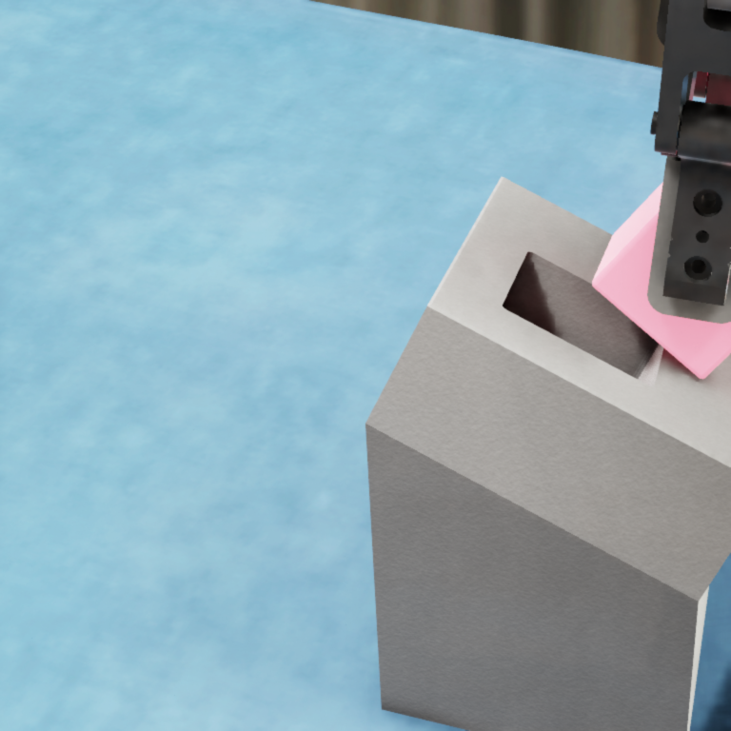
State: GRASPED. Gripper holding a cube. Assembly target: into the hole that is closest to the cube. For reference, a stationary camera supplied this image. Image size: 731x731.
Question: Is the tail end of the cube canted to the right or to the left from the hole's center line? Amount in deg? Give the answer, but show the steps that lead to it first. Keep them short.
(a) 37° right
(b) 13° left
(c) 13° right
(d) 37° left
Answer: Leading end at [654, 307]
10 mm back along its center line: [682, 279]
If it were straight, that would be at [674, 274]
The difference has a component of 9.4 px to the right
At about 4.12 px/mm, that's 9.4 / 4.12 = 2.3 mm
Its tail end leans asin(2.3 / 10) = 13° that way, so its leading end points to the left
So: c
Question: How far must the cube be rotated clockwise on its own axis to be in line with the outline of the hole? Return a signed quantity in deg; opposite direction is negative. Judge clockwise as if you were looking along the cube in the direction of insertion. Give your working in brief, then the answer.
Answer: Across its leading end, its midline runs from [600, 260] to [709, 354]
Matched to the hole, that would run from [599, 260] to [709, 353]
So it's rolled about 1° clockwise
So: -1
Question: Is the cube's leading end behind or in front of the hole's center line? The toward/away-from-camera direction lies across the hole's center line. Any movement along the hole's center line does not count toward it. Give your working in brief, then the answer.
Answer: Leading end at [654, 307], hole at [588, 316]
Gap along the axis ≈ 4.8 mm
Pushed straight in, it lands at [645, 323]
Its miss has a component of 22.5 px away from the viewer
Scale that way ≈ 1.52 px/mm
Offset = 22.5 / 1.52 = 14.8 mm
So: Behind
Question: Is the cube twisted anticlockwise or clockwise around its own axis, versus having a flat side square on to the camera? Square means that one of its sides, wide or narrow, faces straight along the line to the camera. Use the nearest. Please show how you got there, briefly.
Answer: Across its leading end, its midline runs from [600, 260] to [709, 354]
Square to the camera, that would run from [602, 256] to [707, 358]
So it's rolled about 9° anticlockwise
So: Anticlockwise
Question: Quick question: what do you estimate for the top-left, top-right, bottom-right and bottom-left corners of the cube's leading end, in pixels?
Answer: [610, 236], [716, 327], [702, 382], [588, 285]
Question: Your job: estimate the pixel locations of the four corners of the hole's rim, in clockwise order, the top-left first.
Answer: [528, 250], [669, 325], [653, 388], [501, 306]
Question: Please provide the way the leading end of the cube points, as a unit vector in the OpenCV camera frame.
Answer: [-0.60, 0.66, 0.46]
